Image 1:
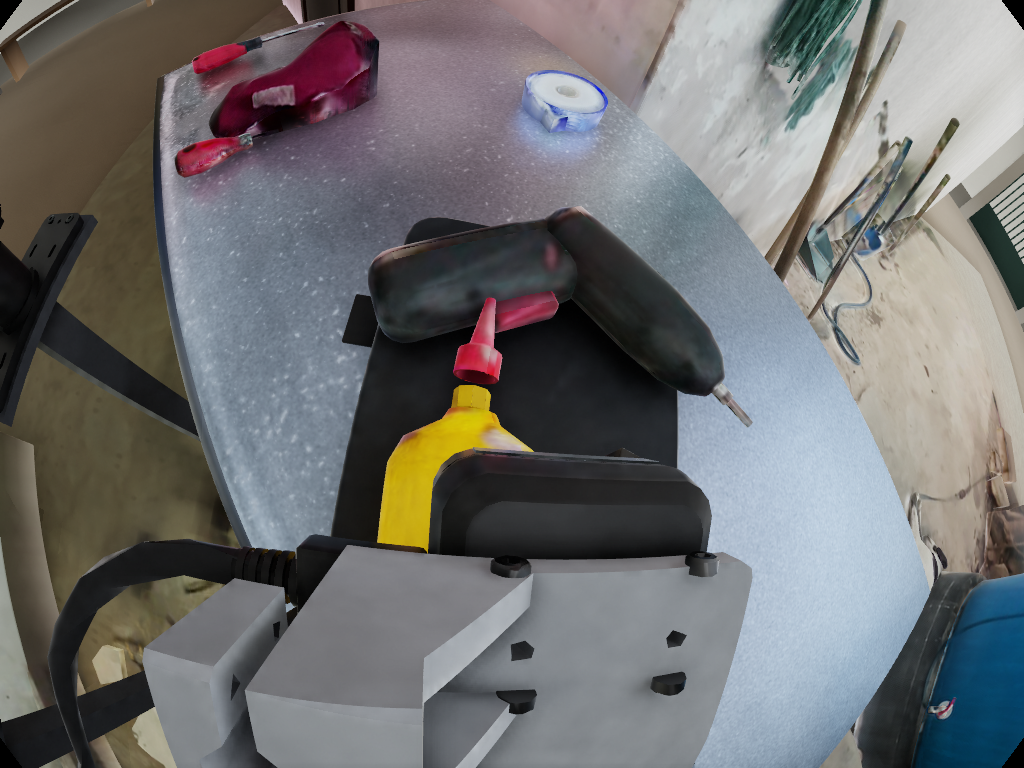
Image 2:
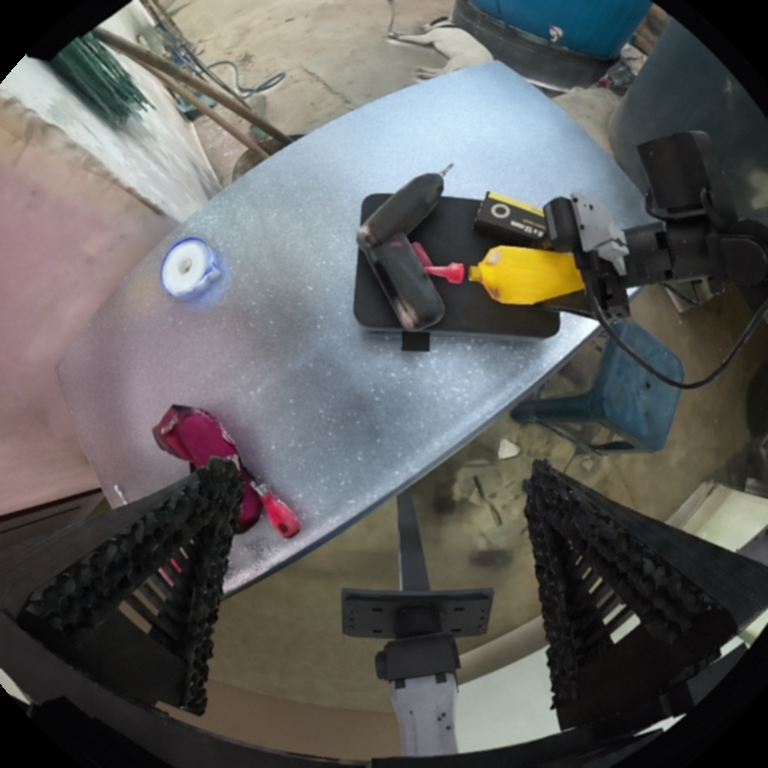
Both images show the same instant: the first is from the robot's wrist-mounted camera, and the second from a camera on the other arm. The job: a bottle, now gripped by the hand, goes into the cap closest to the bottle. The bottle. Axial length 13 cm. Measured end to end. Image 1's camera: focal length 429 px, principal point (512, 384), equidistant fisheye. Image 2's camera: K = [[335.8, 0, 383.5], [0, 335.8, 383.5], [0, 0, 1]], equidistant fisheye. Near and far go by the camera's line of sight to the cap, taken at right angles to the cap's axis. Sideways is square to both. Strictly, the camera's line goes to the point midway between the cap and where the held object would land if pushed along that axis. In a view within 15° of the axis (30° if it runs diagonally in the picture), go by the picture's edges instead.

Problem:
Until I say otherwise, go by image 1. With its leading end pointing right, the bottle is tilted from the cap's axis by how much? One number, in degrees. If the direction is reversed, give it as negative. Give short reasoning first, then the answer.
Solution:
Leading end at (472, 392)
20 mm back along its center line: (466, 438)
If it were straight, that would be at (462, 439)
The difference has a component of 3.9 px right
At about 2.5 px/mm, that's 3.9 / 2.5 = 1.6 mm
Its rear end leans asin(1.6 / 20) = 5° that way, so its leading end points left
Final answer: -5
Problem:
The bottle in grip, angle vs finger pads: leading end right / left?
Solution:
right
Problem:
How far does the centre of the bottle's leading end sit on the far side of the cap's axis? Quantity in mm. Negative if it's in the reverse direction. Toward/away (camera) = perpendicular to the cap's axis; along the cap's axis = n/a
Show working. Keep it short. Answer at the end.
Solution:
Image 1: leading end at (472, 392), cap at (475, 376)
Image 2: leading end at (470, 273), cap at (460, 273)
Let g be the gap along the axis, d the offset away from image 1's camera, and s the offset to the right in image 1
s ≈ 0.1 mm
In image 1 it looks 6.5 mm out along the axis: 0.96 g + 0.29 d = 6.5
In image 2 it looks 9.5 mm out along the axis: 0.97 g - 0.23 d - 0.09 s = 9.5
Solving: g = 8.5 mm, d = -5.6 mm
Final answer: -5.6
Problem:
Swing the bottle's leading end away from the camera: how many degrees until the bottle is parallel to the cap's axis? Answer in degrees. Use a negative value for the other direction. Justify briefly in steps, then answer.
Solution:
If it were straight, the bottle would be seen about 75° from end-on
It's seen about 68° from end-on
Its rear end leans 75 - 68 = 7° toward the camera, so its leading end points away from the camera
Final answer: -7
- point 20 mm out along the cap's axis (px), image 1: (466, 421)
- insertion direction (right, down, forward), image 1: [0.18, -0.94, 0.29]
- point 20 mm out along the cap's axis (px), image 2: (479, 276)
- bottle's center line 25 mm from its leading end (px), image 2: (493, 274)
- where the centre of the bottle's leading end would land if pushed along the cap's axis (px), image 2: (462, 272)
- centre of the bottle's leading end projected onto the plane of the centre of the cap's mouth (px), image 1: (476, 372)
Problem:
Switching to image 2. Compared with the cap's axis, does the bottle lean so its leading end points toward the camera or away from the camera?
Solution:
away
